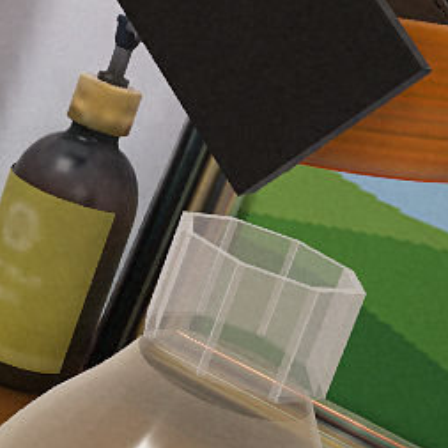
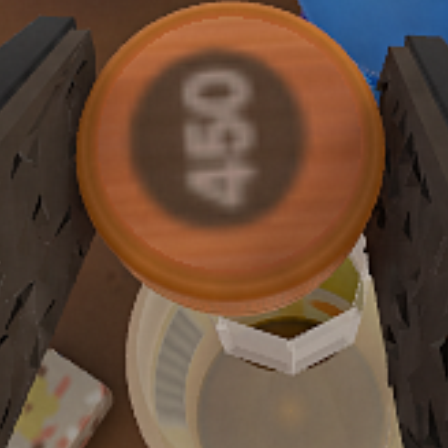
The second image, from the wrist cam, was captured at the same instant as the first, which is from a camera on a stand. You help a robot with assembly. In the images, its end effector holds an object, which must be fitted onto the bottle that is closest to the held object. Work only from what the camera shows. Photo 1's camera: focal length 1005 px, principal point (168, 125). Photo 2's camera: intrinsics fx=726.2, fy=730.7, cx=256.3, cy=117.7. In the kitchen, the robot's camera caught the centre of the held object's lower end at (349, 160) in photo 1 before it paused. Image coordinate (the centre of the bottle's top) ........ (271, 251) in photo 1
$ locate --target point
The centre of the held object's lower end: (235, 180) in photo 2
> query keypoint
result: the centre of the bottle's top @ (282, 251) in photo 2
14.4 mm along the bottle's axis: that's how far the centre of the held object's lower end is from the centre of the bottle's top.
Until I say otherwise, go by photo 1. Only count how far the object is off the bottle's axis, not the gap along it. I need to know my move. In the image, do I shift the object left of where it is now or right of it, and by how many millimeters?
Left of it, 5.3 mm
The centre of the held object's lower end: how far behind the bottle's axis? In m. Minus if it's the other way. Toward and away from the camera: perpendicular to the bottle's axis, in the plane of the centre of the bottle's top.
0.0042
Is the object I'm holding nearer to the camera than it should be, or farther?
It's farther than it should be.
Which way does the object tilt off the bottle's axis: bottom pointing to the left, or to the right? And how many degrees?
Right, 12°
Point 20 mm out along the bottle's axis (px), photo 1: (325, 109)
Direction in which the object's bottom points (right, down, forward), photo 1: [-0.14, 0.99, 0.09]
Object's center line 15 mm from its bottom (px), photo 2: (230, 147)
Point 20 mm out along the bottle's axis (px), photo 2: (279, 190)
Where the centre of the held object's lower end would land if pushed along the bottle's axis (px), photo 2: (243, 224)
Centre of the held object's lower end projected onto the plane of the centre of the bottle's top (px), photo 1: (310, 259)
